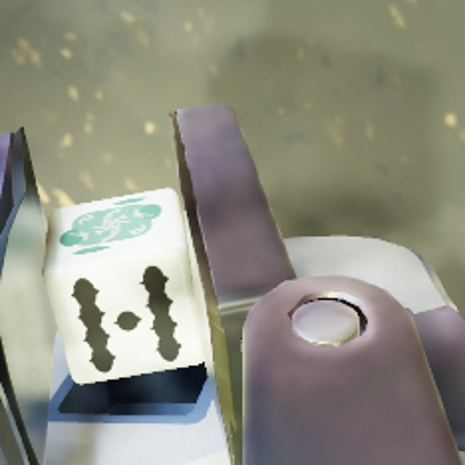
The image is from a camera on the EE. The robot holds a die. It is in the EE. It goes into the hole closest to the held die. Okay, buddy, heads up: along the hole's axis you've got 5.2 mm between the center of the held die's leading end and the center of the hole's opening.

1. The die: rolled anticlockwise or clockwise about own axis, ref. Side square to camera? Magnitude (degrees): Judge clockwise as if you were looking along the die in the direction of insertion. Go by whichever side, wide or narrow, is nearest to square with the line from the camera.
Clockwise, 4 degrees
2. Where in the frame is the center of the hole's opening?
x=141, y=376
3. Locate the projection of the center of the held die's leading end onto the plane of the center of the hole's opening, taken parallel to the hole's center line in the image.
x=145, y=376
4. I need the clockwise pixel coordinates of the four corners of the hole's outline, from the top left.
x=100, y=343, x=222, y=341, x=191, y=416, x=53, y=413
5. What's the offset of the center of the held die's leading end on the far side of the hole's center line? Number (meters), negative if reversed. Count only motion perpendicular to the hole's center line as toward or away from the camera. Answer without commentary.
-0.0002
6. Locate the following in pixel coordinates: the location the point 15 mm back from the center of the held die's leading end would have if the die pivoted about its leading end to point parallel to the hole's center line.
x=115, y=225
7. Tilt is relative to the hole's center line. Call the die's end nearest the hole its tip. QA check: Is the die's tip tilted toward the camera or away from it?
The tip is tilted 7° away from the camera.
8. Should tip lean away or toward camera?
toward
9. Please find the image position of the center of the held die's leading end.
x=138, y=339
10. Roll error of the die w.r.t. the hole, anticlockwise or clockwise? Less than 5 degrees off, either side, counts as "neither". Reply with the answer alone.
Anticlockwise
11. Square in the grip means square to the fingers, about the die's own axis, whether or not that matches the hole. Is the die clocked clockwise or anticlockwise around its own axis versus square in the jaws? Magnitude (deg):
Anticlockwise, 1 degree
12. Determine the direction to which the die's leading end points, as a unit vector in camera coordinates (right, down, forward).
[0.18, 0.83, 0.52]
